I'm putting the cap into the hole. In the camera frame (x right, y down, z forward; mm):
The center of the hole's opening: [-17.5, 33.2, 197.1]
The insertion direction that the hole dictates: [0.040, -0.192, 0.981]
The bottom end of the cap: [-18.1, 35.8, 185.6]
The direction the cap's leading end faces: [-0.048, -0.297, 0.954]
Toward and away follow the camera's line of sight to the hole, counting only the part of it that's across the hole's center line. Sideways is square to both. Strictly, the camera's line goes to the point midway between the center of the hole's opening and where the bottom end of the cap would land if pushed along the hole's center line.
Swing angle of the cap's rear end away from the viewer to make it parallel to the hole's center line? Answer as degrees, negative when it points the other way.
-4

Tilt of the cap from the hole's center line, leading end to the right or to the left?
left

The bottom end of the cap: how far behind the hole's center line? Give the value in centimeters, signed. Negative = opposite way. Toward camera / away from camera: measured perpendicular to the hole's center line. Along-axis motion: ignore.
0.04
